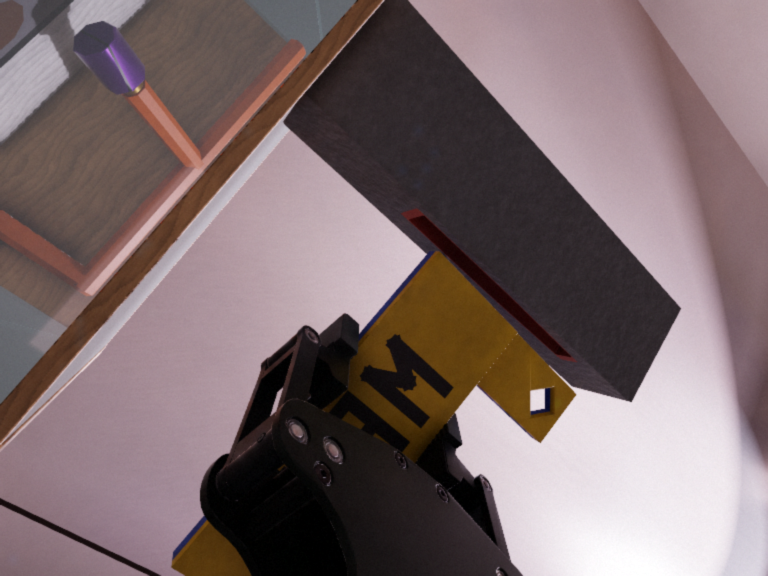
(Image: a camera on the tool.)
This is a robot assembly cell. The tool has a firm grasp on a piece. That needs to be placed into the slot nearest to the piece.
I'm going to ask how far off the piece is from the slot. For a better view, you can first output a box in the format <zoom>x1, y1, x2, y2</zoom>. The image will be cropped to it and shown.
<zoom>320, 120, 700, 500</zoom>
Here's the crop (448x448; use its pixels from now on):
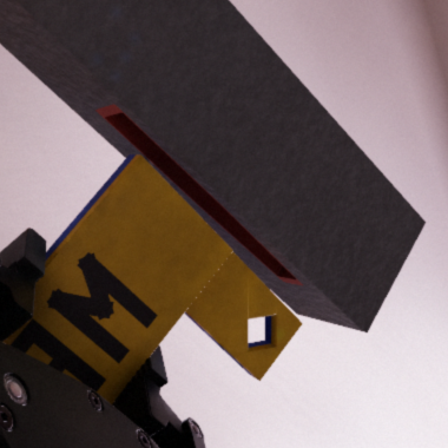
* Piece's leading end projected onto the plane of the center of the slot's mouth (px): [238, 217]
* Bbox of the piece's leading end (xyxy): [130, 153, 302, 322]
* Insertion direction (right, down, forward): [0.57, -0.79, 0.23]
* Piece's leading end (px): [221, 243]
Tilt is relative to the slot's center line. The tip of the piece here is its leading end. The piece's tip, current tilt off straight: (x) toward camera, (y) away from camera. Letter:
x
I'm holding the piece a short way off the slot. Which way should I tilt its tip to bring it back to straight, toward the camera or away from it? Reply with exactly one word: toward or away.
away
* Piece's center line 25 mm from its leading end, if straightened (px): [180, 309]
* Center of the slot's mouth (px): [206, 202]
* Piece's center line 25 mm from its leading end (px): [172, 305]
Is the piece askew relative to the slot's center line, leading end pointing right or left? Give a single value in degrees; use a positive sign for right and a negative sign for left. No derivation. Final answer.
6
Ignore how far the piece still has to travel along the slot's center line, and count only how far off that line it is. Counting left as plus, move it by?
11.0 mm
